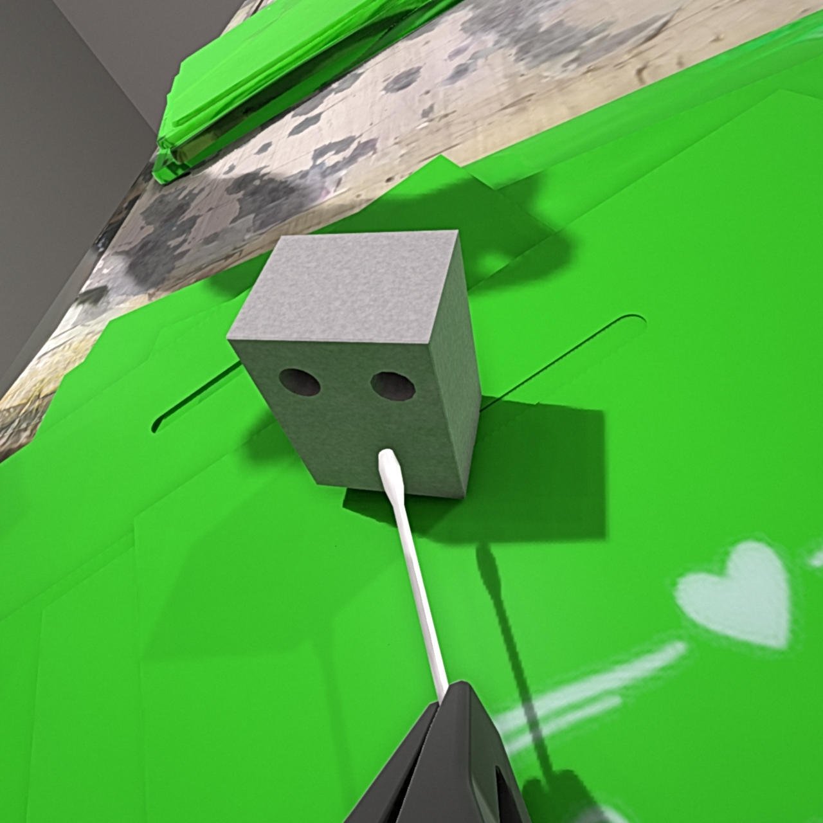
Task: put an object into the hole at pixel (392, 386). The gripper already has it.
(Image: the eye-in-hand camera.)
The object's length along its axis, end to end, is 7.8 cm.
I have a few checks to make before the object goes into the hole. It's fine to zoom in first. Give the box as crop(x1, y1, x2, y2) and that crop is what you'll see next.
crop(220, 350, 440, 570)
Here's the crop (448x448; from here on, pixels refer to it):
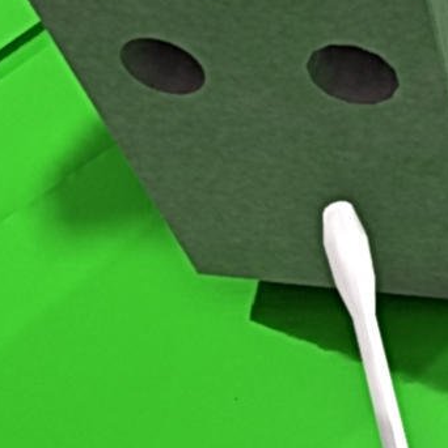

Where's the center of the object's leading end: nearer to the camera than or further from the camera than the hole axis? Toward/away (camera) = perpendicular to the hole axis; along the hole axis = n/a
Further

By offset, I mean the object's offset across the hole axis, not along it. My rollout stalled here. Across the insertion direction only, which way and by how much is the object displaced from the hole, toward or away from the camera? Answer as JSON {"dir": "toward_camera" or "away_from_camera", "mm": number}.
{"dir": "away_from_camera", "mm": 16.6}

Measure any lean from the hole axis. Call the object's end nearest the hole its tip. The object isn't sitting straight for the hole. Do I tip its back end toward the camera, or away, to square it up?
Away

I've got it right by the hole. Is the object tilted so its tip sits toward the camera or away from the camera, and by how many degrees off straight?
Tip away from the camera, 9°

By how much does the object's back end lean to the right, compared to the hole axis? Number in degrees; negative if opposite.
+23

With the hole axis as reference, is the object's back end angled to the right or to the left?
Right

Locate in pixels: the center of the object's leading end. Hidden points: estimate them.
(336, 202)

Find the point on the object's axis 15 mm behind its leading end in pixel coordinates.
(362, 311)

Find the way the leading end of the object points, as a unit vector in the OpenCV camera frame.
[-0.22, -0.75, 0.62]

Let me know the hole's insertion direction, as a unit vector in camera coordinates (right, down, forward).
[0.21, -0.79, 0.57]

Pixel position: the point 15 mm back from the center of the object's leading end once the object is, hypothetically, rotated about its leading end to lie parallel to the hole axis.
(304, 315)

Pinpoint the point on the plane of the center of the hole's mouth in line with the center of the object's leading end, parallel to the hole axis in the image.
(348, 160)
